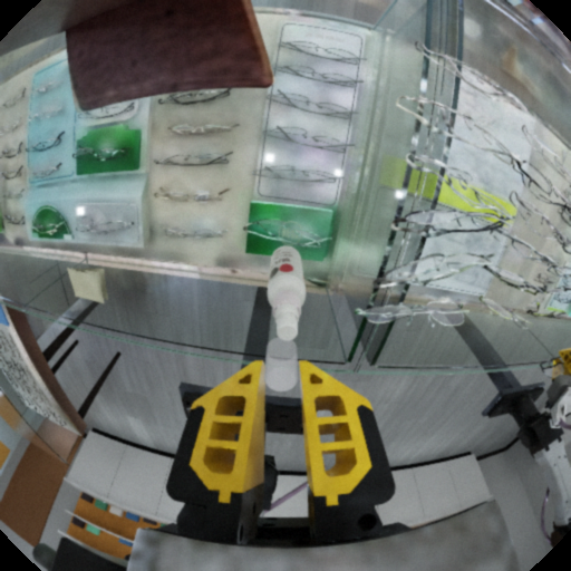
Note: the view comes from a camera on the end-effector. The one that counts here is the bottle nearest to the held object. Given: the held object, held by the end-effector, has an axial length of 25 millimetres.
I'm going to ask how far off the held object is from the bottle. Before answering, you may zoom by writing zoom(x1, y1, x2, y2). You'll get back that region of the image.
zoom(220, 270, 340, 390)
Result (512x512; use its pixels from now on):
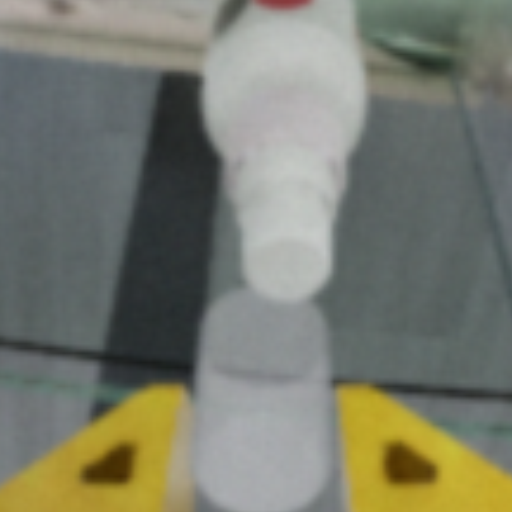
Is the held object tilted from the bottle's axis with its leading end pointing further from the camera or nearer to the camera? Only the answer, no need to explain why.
Further
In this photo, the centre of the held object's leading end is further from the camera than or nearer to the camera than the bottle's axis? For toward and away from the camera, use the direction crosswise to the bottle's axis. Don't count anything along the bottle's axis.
Nearer
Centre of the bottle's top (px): (286, 270)
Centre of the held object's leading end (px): (264, 338)
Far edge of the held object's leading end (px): (263, 387)
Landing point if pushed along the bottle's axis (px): (266, 261)
